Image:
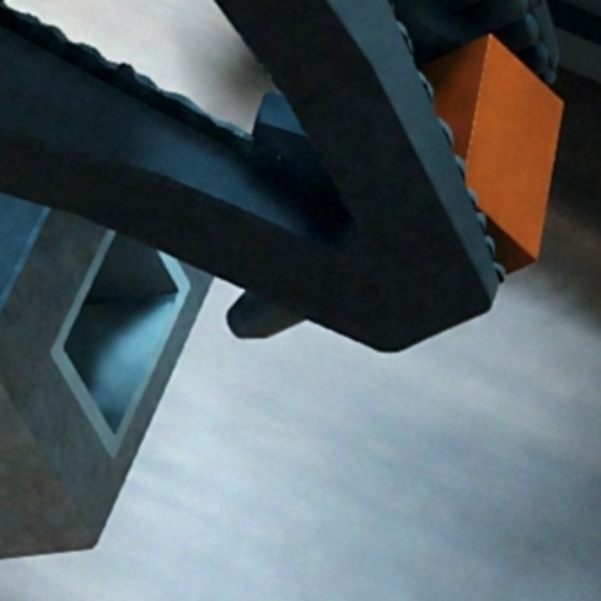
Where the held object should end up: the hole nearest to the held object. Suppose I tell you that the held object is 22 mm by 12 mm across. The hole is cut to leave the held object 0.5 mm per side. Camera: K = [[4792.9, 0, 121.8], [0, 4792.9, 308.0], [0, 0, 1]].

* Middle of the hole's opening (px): x=122, y=318
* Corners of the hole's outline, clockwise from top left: x=129, y=201, x=179, y=290, x=114, y=436, x=62, y=347
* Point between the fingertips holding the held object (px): x=469, y=197
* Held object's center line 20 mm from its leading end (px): x=392, y=203
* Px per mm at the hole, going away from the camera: 4.8
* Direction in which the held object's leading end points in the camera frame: [-0.72, 0.34, 0.60]
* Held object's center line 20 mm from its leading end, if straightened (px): x=418, y=247
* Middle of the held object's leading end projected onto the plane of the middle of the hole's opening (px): x=107, y=292
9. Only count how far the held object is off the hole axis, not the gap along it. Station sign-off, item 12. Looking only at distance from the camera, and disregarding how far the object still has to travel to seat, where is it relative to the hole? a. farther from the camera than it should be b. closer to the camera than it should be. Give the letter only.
b
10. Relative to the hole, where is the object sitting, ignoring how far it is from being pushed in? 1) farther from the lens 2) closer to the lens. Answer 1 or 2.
2
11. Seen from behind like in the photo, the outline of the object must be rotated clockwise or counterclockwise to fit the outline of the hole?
clockwise
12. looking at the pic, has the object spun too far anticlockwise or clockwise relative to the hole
anticlockwise
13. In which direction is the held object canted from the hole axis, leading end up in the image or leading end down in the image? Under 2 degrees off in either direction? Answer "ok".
Down
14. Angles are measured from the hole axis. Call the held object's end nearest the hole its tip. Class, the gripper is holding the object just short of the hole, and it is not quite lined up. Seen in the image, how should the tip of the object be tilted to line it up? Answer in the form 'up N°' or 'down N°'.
up 14°
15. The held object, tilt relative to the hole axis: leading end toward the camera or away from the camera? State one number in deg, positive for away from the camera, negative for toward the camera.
8
